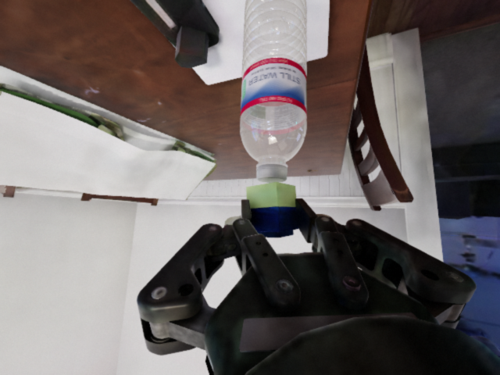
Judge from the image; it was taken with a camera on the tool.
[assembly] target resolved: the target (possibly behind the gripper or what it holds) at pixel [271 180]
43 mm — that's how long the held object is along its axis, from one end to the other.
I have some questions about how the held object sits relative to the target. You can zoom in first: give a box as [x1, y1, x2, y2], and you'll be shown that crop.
[200, 130, 310, 240]
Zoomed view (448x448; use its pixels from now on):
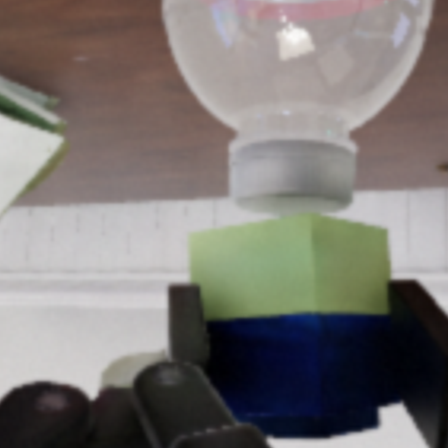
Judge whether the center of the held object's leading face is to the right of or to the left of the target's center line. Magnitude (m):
0.0004 m left
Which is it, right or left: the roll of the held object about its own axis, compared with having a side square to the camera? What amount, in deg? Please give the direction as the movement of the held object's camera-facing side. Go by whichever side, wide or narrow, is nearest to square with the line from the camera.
34 degrees left
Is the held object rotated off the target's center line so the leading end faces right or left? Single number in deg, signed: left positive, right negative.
4
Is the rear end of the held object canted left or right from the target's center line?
right
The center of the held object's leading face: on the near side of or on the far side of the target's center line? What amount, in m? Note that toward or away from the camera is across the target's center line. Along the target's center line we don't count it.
Can't tell exactly from this view: probably between 0.0110 m to the near side and 0.0060 m to the far side. A closer look or another angle would help.
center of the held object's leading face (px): (288, 230)
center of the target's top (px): (291, 206)
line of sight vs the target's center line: 79 degrees
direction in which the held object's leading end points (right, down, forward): [-0.04, -0.99, 0.15]
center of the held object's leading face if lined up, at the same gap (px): (290, 233)
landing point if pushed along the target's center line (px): (289, 202)
